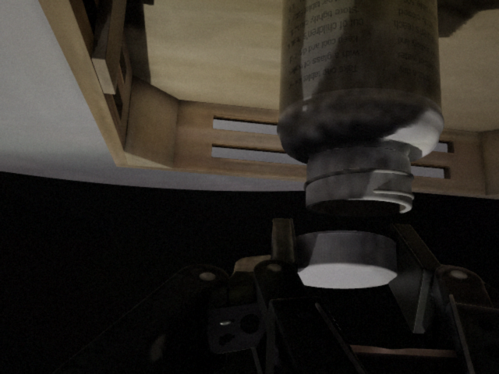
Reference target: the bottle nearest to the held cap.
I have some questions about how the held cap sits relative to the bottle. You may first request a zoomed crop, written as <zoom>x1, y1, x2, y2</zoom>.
<zoom>250, 130, 470, 350</zoom>
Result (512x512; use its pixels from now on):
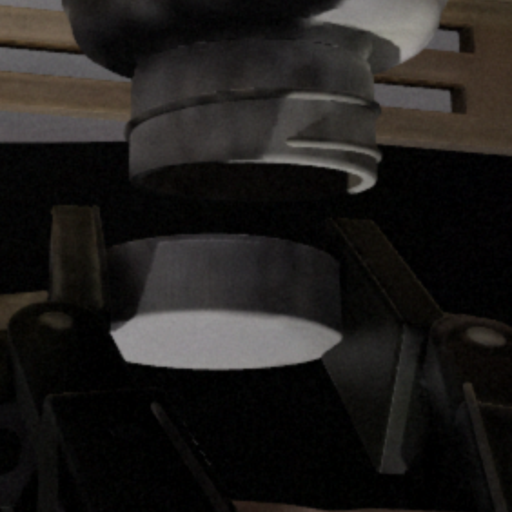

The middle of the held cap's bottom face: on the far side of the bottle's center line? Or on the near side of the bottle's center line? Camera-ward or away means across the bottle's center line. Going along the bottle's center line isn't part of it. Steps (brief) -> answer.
Leading end at (208,272), bottle at (250,183)
Gap along the axis ≈ 11.6 mm
Pushed straight on, it lands at (208,199)
Its miss has a component of 16.7 px to the far side
Scale that way ≈ 1.11 px/mm
Offset = 16.7 / 1.11 = 15.0 mm
Answer: far side

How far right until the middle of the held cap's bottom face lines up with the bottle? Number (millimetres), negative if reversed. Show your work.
Leading end at (208,272), bottle at (250,183)
Gap along the axis ≈ 11.6 mm
Pushed straight on, it lands at (208,199)
Its miss has a component of 41.5 px left
Scale that way ≈ 6.71 px/mm
Offset = 41.5 / 6.71 = 6.2 mm
Answer: 6.2

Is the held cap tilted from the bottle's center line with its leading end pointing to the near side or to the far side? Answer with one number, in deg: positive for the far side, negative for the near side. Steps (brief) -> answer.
If it were straight, the held cap would be seen about 85° from end-on
It's seen about 74° from end-on
Its rear end leans 85 - 74 = 11° to the near side, so its leading end points to the far side
Answer: 11

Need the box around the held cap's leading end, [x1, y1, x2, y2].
[81, 233, 341, 304]

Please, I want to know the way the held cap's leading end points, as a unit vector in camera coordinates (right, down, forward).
[0.05, -0.92, 0.39]

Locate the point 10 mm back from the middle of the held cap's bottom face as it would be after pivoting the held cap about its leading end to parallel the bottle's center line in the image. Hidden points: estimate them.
(208,337)

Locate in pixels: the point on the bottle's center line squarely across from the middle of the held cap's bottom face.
(250,263)
